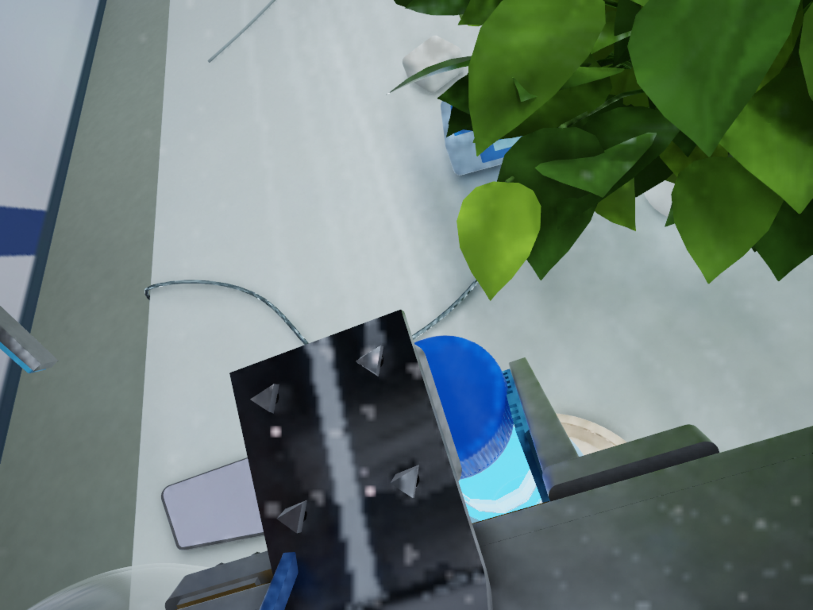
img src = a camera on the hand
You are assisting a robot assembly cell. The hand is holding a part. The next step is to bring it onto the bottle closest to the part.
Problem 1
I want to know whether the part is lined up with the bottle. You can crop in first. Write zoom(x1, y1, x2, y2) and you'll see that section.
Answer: zoom(330, 320, 560, 550)
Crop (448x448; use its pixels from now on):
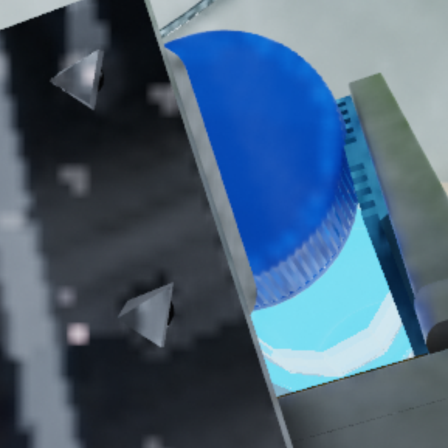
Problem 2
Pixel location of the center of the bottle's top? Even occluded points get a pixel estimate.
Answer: (301, 256)
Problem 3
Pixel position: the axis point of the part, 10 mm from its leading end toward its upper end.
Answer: (223, 169)
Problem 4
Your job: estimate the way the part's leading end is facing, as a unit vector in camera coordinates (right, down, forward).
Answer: [0.30, 0.50, 0.81]
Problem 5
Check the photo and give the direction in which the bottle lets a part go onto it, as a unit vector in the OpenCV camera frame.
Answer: [0.31, 0.50, 0.81]
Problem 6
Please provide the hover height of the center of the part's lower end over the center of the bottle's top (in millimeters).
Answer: 20.9
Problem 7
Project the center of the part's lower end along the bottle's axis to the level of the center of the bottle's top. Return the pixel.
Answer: (265, 225)
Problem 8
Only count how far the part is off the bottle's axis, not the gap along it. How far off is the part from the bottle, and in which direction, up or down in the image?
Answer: 6.2 mm up
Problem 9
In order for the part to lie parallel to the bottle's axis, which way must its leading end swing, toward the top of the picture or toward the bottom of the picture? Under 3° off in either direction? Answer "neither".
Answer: neither
